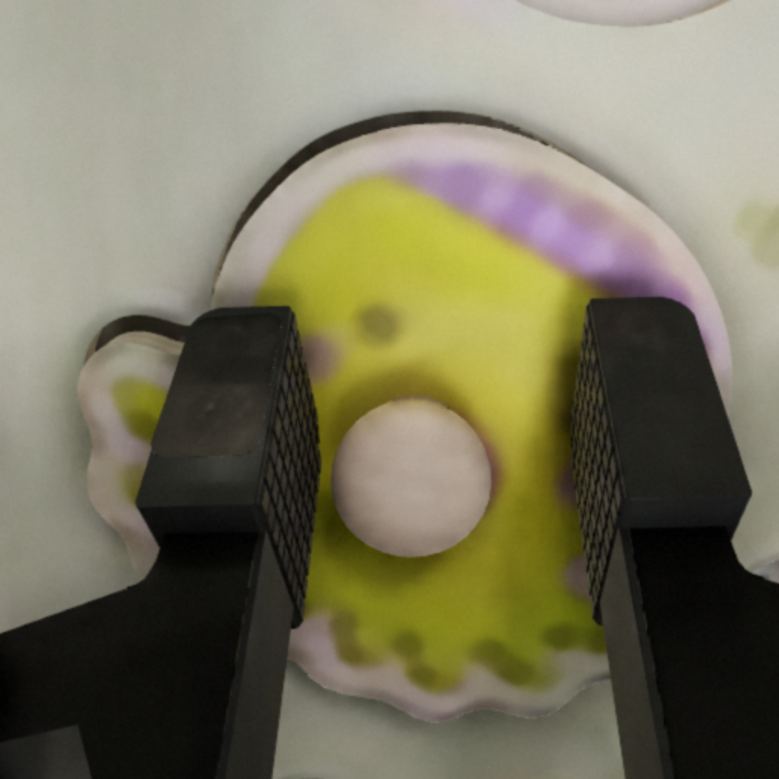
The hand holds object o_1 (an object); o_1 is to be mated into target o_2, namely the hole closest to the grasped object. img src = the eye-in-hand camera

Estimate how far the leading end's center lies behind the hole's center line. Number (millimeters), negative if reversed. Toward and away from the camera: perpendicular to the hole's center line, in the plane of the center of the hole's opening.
0.4
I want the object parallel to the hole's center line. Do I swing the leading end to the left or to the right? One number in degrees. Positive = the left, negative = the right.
6.9
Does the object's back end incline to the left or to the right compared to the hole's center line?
left
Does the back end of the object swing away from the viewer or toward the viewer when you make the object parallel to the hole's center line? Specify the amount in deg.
away, 2.2 degrees
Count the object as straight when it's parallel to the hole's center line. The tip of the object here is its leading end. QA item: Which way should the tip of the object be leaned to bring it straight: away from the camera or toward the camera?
The tip should be leaned 2.2° toward the camera.
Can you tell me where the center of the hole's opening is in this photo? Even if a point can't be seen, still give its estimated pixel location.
[409, 427]
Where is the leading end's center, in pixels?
[415, 453]
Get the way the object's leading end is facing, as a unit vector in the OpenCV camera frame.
[0.01, -0.28, 0.96]
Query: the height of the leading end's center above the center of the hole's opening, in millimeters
5.2 mm
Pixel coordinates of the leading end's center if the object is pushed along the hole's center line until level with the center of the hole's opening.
[410, 430]
